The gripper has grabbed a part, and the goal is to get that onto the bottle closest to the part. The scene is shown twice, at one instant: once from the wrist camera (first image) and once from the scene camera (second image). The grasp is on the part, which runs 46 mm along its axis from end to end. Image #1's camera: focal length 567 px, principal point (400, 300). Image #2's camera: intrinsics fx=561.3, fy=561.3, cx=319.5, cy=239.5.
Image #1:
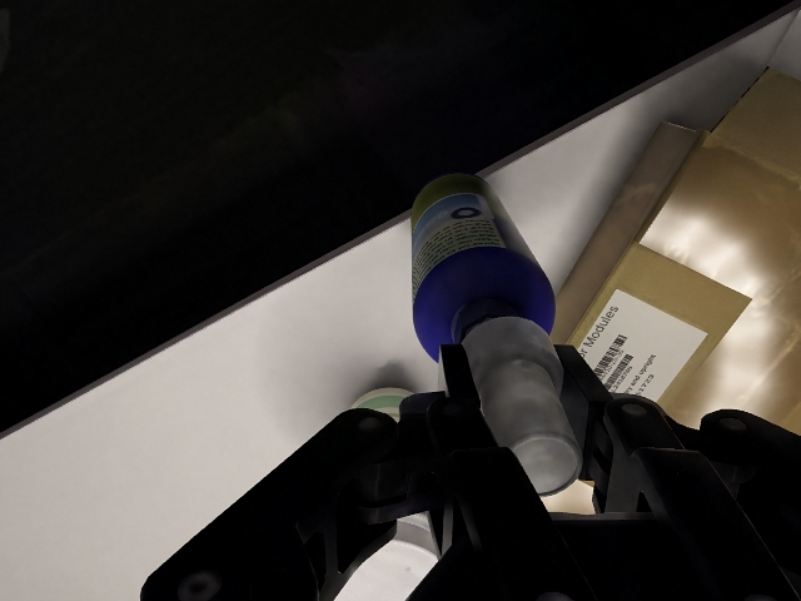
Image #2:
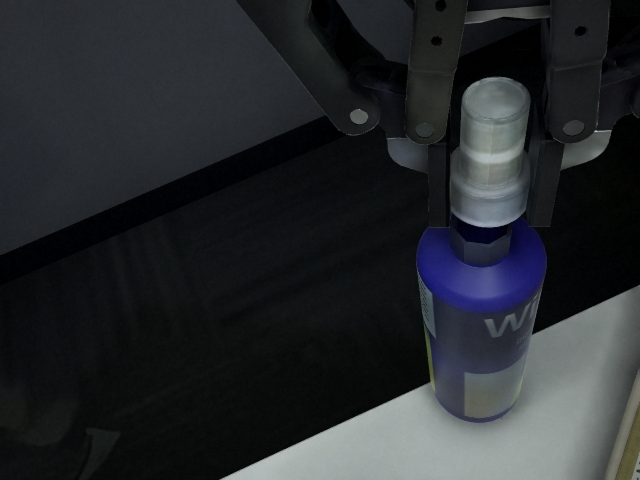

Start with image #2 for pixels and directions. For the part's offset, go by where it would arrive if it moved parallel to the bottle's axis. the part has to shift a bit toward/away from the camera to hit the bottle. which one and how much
toward, 2.7 mm
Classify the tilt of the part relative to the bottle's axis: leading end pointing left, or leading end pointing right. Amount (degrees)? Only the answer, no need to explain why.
1.1° left
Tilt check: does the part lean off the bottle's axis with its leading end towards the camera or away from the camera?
Away
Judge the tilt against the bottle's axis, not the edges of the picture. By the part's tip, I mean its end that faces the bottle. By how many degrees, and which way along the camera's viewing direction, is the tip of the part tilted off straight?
1.7° away from the camera
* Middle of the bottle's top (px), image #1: (493, 346)
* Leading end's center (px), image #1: (505, 359)
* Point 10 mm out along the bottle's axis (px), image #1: (498, 362)
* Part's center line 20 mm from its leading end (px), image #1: (518, 399)
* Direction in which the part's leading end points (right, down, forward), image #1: [-0.01, -0.44, 0.90]
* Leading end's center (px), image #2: (486, 194)
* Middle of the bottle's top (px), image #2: (481, 222)
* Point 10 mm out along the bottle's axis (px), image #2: (482, 205)
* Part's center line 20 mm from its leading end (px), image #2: (490, 156)
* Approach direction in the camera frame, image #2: [0.19, 0.58, 0.79]
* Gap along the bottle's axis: 12.7 mm
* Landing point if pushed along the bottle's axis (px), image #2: (485, 216)
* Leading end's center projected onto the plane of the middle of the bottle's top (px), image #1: (498, 338)
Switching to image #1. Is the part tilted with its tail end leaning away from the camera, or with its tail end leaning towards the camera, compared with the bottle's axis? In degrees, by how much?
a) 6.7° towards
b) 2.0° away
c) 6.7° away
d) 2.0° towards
b
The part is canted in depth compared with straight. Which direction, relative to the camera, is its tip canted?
Toward the camera
